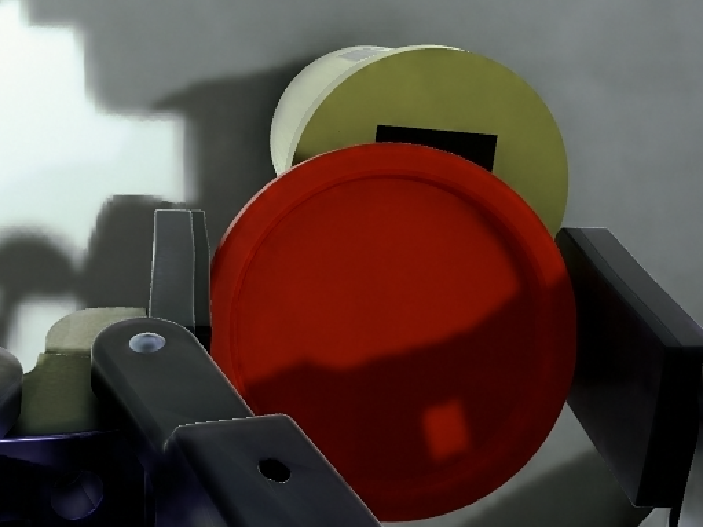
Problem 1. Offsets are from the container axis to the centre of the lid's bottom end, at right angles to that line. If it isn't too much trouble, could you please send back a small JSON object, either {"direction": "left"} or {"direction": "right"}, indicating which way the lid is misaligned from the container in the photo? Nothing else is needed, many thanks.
{"direction": "left"}
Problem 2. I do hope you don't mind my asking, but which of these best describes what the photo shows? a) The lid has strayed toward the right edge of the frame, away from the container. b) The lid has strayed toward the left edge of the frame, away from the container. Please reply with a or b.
b
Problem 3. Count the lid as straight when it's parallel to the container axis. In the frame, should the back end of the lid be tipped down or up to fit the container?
down
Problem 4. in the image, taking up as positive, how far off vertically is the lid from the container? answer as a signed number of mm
-13.5 mm
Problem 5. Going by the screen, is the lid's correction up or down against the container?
The correction is up on the screen.
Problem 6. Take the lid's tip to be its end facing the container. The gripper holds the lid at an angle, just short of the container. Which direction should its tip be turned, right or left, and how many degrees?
Left, 2 degrees
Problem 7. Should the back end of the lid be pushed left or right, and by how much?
Right, 2°
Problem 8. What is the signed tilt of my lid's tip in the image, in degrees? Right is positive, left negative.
2°
